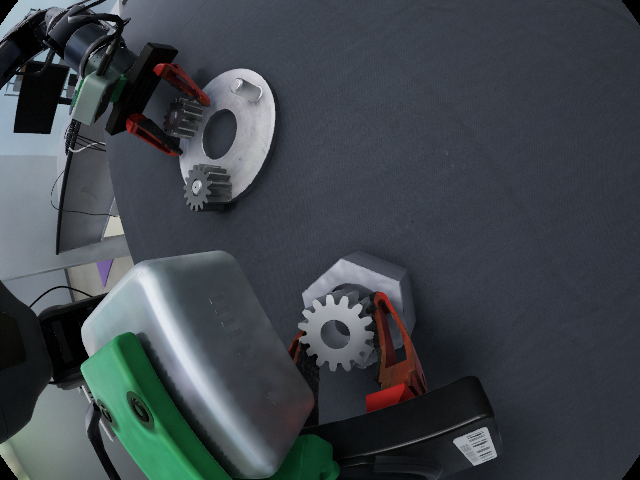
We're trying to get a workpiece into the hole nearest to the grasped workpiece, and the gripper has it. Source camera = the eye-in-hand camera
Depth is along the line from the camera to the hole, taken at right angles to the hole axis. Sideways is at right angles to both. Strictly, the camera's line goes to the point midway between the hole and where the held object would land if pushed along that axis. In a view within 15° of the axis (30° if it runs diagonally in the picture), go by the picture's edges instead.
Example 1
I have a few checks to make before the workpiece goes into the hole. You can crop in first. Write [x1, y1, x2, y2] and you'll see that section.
[300, 250, 430, 380]
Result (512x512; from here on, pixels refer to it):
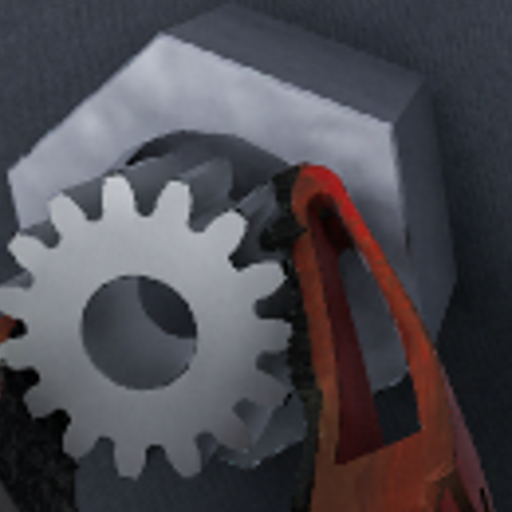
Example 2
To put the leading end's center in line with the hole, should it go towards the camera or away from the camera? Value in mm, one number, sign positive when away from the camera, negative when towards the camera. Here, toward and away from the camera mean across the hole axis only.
-2.6
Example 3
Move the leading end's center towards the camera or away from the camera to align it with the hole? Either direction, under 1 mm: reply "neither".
towards
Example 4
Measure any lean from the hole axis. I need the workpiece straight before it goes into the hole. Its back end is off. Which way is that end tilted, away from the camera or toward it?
Toward the camera.
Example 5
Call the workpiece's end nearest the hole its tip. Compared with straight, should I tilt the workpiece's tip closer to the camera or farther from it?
Closer to the camera.
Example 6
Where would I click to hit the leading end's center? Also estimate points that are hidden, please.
(186, 290)
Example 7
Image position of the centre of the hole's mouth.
(206, 267)
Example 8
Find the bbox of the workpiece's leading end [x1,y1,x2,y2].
[56, 153, 324, 418]
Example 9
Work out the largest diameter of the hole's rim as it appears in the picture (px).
279 px
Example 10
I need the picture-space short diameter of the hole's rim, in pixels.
245 px
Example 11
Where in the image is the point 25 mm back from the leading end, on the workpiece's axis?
(138, 332)
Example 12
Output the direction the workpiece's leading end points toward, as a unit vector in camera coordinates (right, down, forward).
[0.34, 0.07, 0.94]
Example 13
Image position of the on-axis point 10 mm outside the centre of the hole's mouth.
(182, 291)
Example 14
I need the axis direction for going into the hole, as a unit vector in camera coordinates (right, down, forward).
[0.45, -0.10, 0.89]
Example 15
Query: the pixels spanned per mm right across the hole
6.4
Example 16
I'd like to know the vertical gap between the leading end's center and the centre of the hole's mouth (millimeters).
4.5 mm
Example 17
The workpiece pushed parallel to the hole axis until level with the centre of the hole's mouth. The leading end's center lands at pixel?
(197, 279)
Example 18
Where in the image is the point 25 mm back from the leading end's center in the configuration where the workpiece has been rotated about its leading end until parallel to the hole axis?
(117, 359)
